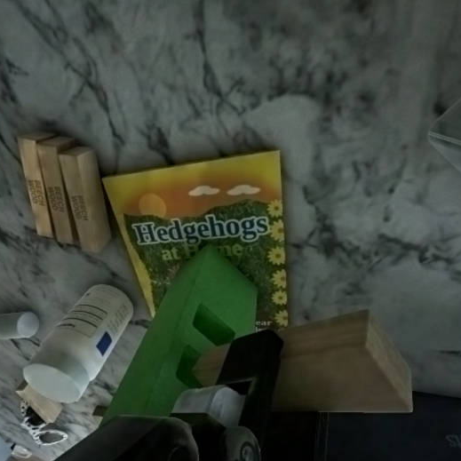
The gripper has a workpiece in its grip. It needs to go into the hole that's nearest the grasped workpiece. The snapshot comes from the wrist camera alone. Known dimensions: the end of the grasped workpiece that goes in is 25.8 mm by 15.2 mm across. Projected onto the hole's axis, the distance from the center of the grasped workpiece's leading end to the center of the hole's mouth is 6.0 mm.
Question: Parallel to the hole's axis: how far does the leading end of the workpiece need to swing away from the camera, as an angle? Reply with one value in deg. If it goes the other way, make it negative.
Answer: -9
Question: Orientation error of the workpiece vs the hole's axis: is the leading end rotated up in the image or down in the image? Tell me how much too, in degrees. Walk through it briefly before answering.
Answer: Leading end at (214, 379)
50 mm back along its center line: (307, 365)
If it were straight, that would be at (304, 336)
The difference has a component of 26.3 px down in the image
At about 2.99 px/mm, that's 26.3 / 2.99 = 8.8 mm
Its rear end leans asin(8.8 / 50) = 10° that way, so its leading end points up in the image
=> 10 degrees up
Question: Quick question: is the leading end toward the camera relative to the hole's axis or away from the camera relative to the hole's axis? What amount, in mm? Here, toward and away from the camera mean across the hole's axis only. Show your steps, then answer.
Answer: Leading end at (214, 379), hole at (204, 377)
Gap along the axis ≈ 6.0 mm
Pushed straight in, it lands at (205, 383)
Its miss has a component of 1.4 px toward the camera
Scale that way ≈ 1.41 px/mm
Offset = 1.4 / 1.41 = 1.0 mm
=> 1.0 mm toward
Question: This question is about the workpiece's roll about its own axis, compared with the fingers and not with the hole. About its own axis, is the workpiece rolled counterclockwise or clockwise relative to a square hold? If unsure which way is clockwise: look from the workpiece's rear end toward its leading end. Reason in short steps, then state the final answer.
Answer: Across its leading end, its midline runs from (197, 359) to (229, 399)
Square in the fingers, that would run from (195, 363) to (231, 394)
So it's rolled about 11° clockwise
=> Clockwise
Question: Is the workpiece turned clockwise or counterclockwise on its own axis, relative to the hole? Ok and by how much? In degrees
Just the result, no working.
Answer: 12 degrees clockwise
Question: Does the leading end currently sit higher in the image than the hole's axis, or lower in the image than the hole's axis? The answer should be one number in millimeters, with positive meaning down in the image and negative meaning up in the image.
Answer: 3.0
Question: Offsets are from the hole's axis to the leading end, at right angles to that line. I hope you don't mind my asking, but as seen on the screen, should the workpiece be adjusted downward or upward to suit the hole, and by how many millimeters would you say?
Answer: Upward, 3.0 mm
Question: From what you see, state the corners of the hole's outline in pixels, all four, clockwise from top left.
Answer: (186, 342), (228, 376), (223, 414), (174, 377)
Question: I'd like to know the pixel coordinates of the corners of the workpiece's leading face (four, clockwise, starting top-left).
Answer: (205, 348), (236, 386), (223, 412), (189, 371)
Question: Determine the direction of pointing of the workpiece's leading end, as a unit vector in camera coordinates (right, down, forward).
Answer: [-0.63, 0.38, 0.68]
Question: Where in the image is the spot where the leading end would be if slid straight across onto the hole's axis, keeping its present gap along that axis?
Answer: (212, 372)
